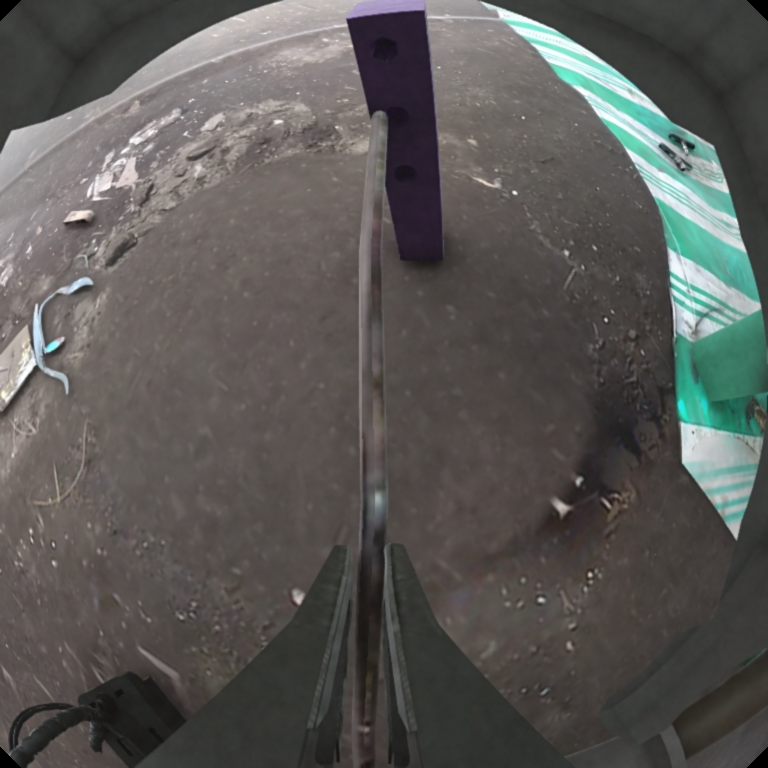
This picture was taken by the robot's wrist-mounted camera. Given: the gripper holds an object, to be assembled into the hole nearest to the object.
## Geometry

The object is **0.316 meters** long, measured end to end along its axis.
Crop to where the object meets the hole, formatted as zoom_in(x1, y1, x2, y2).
zoom_in(340, 50, 450, 160)
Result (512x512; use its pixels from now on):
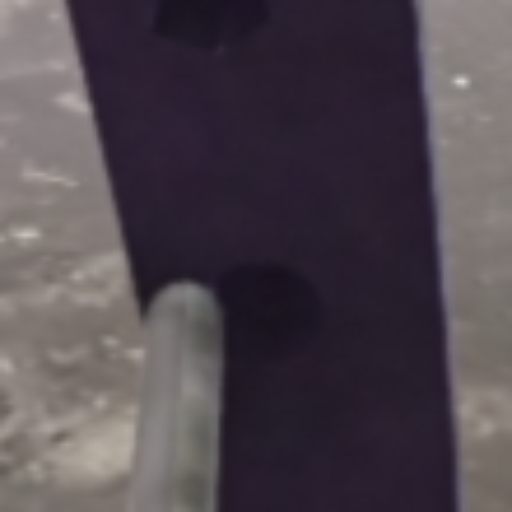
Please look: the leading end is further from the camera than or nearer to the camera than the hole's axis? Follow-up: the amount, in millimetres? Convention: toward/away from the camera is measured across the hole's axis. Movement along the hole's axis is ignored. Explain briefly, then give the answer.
Leading end at x=185, y=302, hole at x=261, y=314
Gap along the axis ≈ 2.3 mm
Pushed straight in, it lands at x=188, y=292
Its miss has a component of 11.5 px nearer to the camera
Scale that way ≈ 8.15 px/mm
Offset = 11.5 / 8.15 = 1.4 mm
So: nearer, 1.4 mm
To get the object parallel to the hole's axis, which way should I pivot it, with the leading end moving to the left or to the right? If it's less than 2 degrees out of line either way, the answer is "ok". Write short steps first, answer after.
Leading end at x=185, y=302
20 mm back along its center line: x=180, y=422
If it were straight, that would be at x=165, y=405
The difference has a component of 16.9 px to the right
At about 11.24 px/mm, that's 16.9 / 11.24 = 1.5 mm
Its tail end leans asin(1.5 / 20) = 4° that way, so its leading end points to the left
So: right
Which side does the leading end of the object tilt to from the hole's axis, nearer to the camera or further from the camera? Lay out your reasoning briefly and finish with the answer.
If it were straight, the object would be seen about 30° from end-on
It's seen about 35° from end-on
Its tail end leans 35 - 30 = 5° further from the camera, so its leading end points nearer to the camera
So: nearer
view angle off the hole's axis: 30 degrees
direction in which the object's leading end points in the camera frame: [0.02, -0.98, 0.22]
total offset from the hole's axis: 7.6 mm
